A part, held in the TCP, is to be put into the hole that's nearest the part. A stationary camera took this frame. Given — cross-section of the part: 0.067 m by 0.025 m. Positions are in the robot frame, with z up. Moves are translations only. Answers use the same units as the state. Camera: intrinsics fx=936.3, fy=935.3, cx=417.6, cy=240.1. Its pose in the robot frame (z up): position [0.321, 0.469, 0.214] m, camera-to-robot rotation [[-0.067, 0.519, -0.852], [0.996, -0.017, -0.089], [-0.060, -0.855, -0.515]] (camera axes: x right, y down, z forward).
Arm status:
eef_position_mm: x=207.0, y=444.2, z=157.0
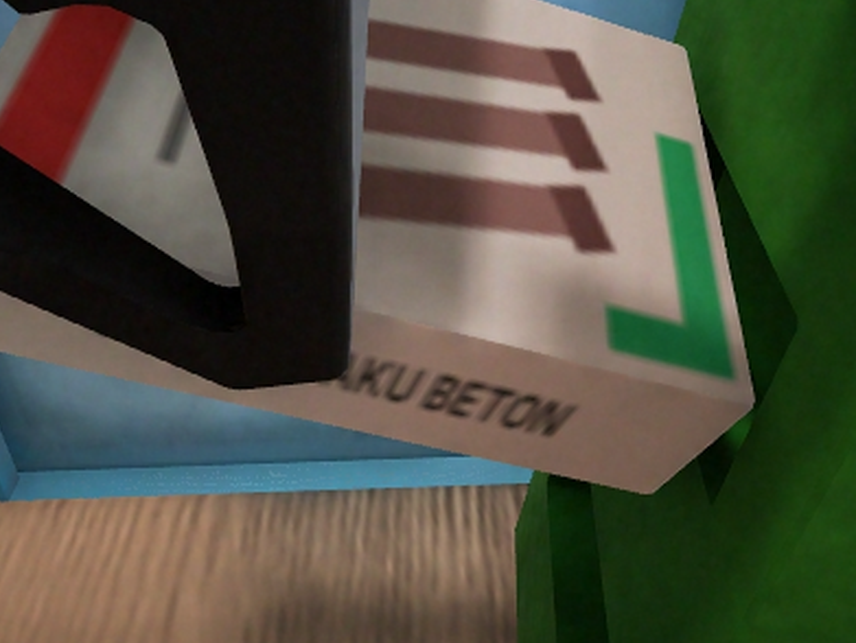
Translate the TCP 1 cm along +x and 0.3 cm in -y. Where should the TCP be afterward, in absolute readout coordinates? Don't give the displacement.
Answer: x=217.0, y=441.2, z=157.0
